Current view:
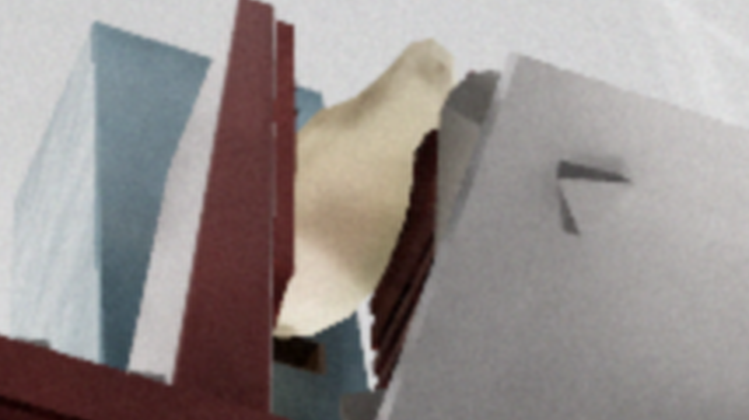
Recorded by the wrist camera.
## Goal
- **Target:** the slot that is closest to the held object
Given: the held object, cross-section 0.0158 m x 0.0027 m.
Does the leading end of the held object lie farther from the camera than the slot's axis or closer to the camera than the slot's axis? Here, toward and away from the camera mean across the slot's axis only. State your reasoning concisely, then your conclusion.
Leading end at [267, 326], slot at [241, 336]
Gap along the axis ≈ 1.6 mm
Pushed straight in, it lands at [260, 337]
Its miss has a component of 9.2 px farther from the camera
Scale that way ≈ 5.83 px/mm
Offset = 9.2 / 5.83 = 1.6 mm
Answer: Farther
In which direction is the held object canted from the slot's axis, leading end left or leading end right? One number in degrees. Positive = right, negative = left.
-1
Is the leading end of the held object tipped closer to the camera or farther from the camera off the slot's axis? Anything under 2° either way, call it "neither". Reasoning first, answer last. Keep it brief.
Leading end at [267, 326]
30 mm back along its center line: [411, 90]
If it were straight, that would be at [395, 103]
The difference has a component of 22.1 px farther from the camera
At about 5.16 px/mm, that's 22.1 / 5.16 = 4.3 mm
Its rear end leans asin(4.3 / 30) = 8° that way, so its leading end points closer to the camera
Answer: Closer
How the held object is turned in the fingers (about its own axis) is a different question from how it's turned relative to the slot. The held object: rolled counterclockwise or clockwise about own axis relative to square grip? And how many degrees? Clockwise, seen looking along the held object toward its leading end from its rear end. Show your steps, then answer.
Across its leading end, its midline runs from [233, 312] to [299, 339]
Square in the fingers, that would run from [233, 312] to [299, 340]
So it's rolled about 2° counterclockwise
Answer: Counterclockwise, 2°
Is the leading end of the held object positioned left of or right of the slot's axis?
Right
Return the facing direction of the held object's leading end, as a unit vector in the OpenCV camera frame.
[-0.45, 0.74, 0.50]
